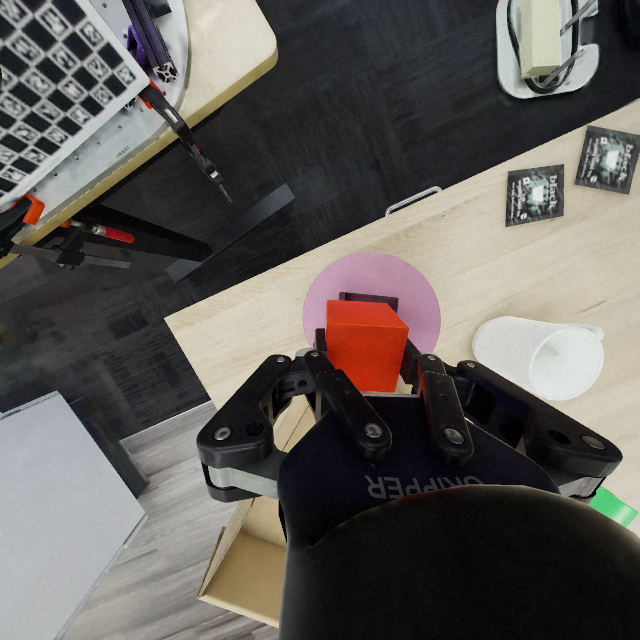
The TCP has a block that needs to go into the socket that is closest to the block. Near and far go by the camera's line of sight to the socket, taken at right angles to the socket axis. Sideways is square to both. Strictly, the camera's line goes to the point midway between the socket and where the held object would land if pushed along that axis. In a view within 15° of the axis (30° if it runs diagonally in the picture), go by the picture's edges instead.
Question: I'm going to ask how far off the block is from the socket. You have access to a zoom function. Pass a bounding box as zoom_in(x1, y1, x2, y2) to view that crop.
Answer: zoom_in(270, 240, 420, 390)
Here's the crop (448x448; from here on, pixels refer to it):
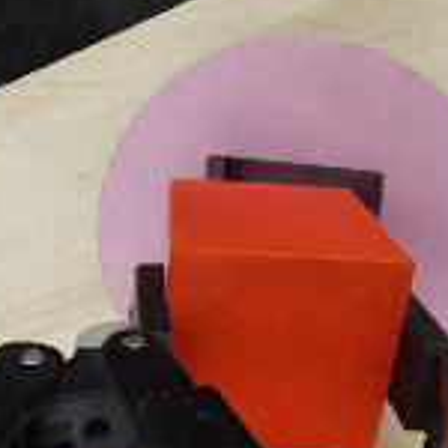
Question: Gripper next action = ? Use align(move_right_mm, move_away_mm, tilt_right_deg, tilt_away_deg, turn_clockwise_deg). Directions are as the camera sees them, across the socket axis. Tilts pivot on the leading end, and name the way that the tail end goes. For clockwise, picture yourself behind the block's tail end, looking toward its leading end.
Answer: align(5.6, -5.5, -19, 1, -1)
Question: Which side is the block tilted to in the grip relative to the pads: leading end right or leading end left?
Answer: Right
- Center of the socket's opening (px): [283, 247]
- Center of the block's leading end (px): [250, 264]
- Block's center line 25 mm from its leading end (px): [260, 304]
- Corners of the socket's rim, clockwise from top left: [206, 153], [386, 172], [360, 342], [193, 312]
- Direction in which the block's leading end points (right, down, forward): [0.03, -0.37, 0.93]
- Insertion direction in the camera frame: [0.32, -0.23, 0.92]
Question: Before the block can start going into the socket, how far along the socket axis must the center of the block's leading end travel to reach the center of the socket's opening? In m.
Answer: Unclear from this far: probably 0.0120 to 0.0340 m. A closer look would settle it.
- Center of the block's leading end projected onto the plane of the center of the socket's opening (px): [258, 252]
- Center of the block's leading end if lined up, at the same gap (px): [276, 259]
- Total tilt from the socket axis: 19 degrees
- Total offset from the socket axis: 0.0079 m
